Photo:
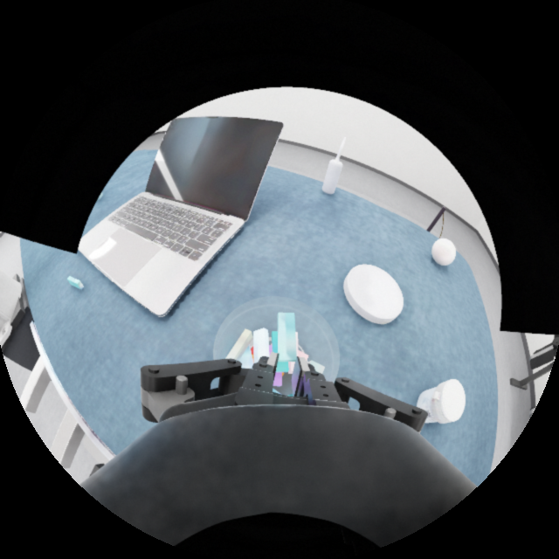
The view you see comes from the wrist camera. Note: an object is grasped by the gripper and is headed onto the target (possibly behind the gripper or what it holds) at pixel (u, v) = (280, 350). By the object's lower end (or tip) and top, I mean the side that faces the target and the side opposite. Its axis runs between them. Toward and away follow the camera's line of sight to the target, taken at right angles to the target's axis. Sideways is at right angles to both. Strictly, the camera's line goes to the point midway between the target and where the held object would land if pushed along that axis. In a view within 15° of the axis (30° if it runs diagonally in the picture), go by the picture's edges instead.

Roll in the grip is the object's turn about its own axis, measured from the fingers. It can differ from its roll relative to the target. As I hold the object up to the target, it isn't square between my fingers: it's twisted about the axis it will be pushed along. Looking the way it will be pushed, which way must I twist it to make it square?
Clockwise
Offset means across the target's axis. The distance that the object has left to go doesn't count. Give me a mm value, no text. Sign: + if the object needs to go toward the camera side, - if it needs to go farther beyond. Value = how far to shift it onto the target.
2
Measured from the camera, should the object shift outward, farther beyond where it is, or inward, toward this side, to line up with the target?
Inward
